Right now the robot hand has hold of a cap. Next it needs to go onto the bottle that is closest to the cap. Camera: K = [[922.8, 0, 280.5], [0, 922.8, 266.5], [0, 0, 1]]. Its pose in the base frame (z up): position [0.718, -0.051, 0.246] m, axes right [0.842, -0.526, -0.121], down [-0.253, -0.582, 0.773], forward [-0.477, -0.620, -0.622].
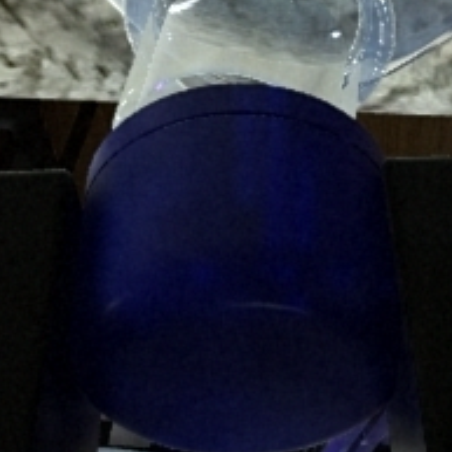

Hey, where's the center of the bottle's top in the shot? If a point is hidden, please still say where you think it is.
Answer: [230, 155]

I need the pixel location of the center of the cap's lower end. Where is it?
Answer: [240, 199]

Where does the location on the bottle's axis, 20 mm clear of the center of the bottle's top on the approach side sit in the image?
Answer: [196, 307]

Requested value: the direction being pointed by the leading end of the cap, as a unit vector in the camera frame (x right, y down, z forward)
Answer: [-0.03, -0.77, 0.63]

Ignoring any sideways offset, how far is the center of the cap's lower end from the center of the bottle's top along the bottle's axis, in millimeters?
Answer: 6.2 mm

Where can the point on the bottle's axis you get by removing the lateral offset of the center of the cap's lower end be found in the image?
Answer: [221, 197]

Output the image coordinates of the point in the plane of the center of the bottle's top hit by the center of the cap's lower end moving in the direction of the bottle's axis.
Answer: [249, 157]

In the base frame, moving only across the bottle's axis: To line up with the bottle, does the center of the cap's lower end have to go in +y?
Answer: yes

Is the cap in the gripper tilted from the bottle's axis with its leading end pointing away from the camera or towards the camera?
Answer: away

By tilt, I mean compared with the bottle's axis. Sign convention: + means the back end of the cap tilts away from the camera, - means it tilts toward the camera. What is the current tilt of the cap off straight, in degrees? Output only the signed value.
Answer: -2

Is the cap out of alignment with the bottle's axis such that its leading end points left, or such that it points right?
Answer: left

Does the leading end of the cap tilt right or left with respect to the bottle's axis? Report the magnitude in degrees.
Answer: 9° left

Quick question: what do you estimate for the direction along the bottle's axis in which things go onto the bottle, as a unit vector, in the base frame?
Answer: [0.00, 0.00, -1.00]

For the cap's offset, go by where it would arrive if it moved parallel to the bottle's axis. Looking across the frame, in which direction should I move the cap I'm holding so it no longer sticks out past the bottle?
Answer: To the left.

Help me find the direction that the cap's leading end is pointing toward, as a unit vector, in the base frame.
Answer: [-0.13, 0.08, -0.99]
